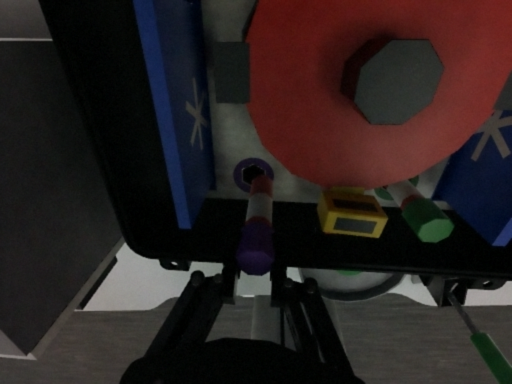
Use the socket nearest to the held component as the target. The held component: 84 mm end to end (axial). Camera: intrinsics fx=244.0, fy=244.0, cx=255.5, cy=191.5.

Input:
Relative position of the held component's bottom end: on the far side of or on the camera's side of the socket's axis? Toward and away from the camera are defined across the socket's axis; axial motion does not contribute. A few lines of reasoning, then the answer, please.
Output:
Leading end at (263, 178), socket at (253, 176)
Gap along the axis ≈ 5.7 mm
Pushed straight in, it lands at (263, 175)
Its miss has a component of 2.8 px towards the camera
Scale that way ≈ 1.1 px/mm
Offset = 2.8 / 1.1 = 2.5 mm
Final answer: Camera's side

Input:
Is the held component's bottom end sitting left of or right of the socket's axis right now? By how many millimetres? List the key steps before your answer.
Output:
Leading end at (263, 178), socket at (253, 176)
Gap along the axis ≈ 5.7 mm
Pushed straight in, it lands at (263, 175)
Its miss has a component of 9.6 px right
Scale that way ≈ 1.24 px/mm
Offset = 9.6 / 1.24 = 7.7 mm
Final answer: 7.7 mm right

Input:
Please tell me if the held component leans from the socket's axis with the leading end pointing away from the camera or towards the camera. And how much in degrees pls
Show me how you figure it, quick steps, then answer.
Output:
If it were straight, the held component would be seen about 29° from end-on
It's seen about 31° from end-on
Its back end leans 31 - 29 = 2° away from the camera, so its leading end points towards the camera
Final answer: 2 deg towards

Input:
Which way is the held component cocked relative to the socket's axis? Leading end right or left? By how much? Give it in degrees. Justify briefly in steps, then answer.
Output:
Leading end at (263, 178)
50 mm back along its center line: (259, 220)
If it were straight, that would be at (259, 217)
The difference has a component of 0.0 px left
At about 1.64 px/mm, that's 0.0 / 1.64 = 0.0 mm
Its back end leans asin(0.0 / 50) = 0° that way
Final answer: 0 deg
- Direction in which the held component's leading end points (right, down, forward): [0.07, -0.55, 0.83]
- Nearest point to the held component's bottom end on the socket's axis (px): (252, 180)
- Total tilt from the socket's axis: 2 deg
